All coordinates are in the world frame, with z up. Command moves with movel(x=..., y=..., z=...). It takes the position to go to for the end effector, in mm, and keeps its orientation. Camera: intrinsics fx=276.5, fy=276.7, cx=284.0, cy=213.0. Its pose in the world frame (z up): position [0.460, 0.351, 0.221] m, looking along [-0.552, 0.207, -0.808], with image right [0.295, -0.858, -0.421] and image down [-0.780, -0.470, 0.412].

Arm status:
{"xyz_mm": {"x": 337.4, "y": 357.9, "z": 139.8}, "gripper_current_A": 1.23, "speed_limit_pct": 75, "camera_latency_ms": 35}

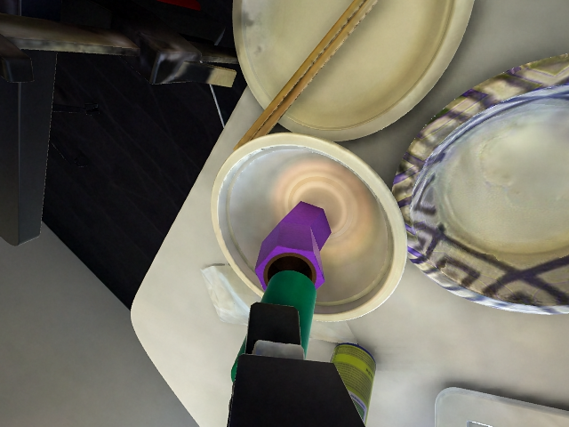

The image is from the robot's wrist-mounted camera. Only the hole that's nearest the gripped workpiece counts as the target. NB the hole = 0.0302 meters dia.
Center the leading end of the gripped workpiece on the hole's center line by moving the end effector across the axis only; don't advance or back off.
movel(x=334.5, y=358.5, z=140.8)
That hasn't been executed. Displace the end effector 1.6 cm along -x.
movel(x=321.4, y=357.9, z=139.8)
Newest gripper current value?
1.23 A
